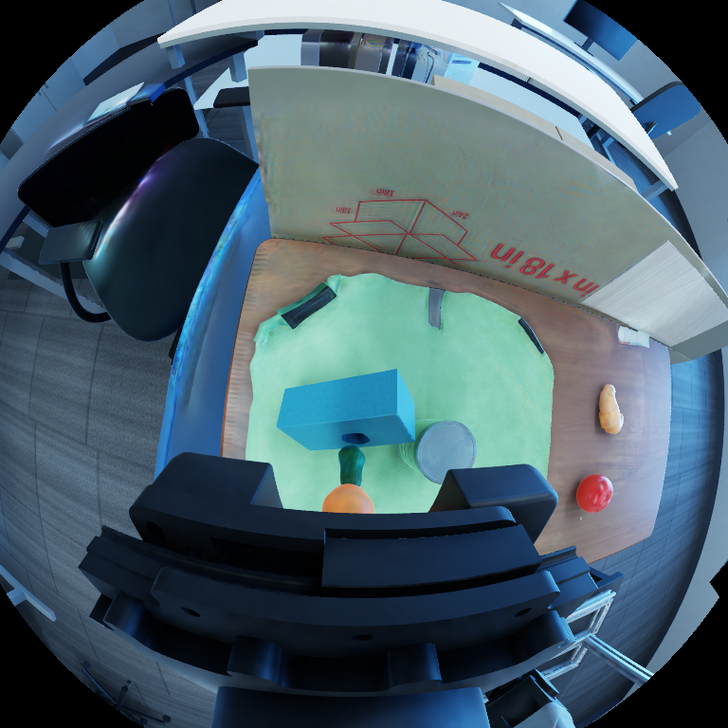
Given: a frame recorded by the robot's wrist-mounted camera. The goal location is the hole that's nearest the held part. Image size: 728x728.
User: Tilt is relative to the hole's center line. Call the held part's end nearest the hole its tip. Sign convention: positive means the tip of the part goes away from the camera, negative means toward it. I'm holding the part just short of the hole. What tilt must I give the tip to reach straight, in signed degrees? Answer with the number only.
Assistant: -18

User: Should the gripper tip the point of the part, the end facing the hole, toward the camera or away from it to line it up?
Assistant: Toward the camera

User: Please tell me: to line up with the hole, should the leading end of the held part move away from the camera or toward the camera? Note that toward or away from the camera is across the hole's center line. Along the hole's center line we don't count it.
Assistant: Toward

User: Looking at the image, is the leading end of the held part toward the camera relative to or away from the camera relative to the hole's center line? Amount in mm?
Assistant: Away, 6.4 mm

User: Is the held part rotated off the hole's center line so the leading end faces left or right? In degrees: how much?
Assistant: Left, 2°

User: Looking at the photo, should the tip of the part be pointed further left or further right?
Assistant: It should be pointed further right.
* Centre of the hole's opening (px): [355, 438]
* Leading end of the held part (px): [351, 448]
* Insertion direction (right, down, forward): [0.06, -0.80, 0.60]
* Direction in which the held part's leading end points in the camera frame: [0.01, -0.57, 0.82]
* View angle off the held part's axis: 52°
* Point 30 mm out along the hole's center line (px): [352, 483]
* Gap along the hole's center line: 4.7 mm
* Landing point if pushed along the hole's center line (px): [352, 442]
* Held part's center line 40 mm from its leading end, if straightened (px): [346, 508]
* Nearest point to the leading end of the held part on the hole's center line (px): [355, 445]
